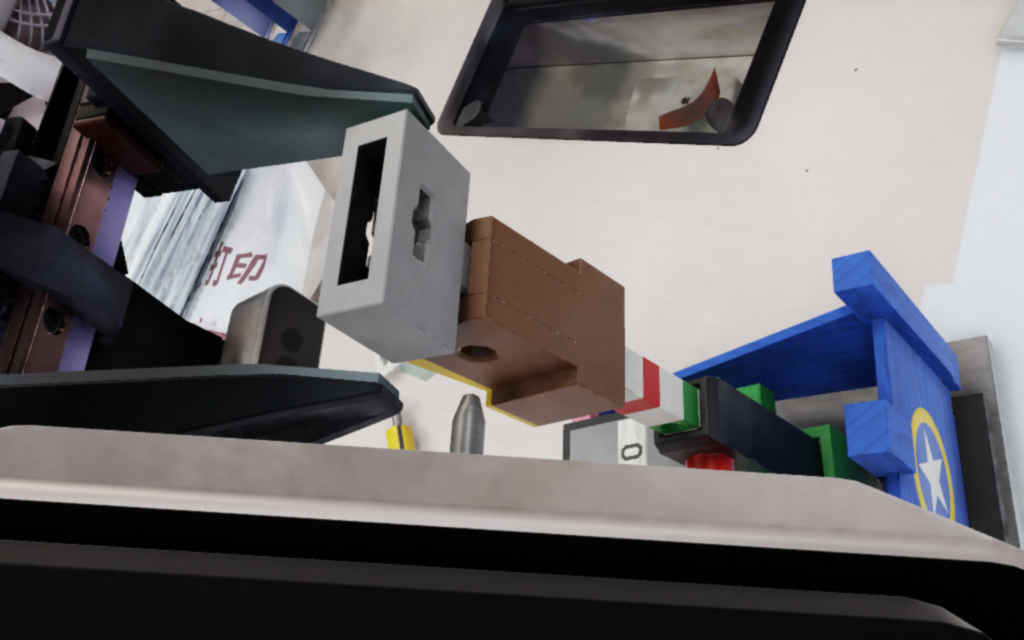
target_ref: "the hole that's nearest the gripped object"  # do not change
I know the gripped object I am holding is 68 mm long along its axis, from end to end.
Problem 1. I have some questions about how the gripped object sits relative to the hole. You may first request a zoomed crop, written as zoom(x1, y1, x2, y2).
zoom(400, 300, 560, 460)
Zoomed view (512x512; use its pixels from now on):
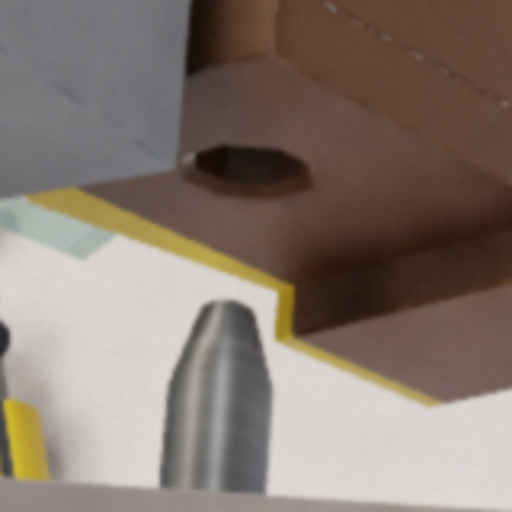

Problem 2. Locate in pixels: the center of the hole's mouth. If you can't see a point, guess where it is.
(247,171)

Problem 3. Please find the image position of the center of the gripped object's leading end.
(227,310)

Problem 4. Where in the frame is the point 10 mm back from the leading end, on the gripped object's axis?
(216,445)

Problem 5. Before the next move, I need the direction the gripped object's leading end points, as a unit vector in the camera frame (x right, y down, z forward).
[0.05, -0.83, 0.55]

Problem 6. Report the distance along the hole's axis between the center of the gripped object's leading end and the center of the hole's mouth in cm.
1.0 cm

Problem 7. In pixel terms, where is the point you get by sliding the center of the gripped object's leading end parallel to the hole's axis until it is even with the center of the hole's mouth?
(237,171)

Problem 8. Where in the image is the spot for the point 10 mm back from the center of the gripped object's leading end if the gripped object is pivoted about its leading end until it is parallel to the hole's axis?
(216,453)

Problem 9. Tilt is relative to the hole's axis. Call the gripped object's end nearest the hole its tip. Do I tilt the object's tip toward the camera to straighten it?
Yes.

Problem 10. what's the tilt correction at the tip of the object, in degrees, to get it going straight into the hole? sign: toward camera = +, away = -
+8°
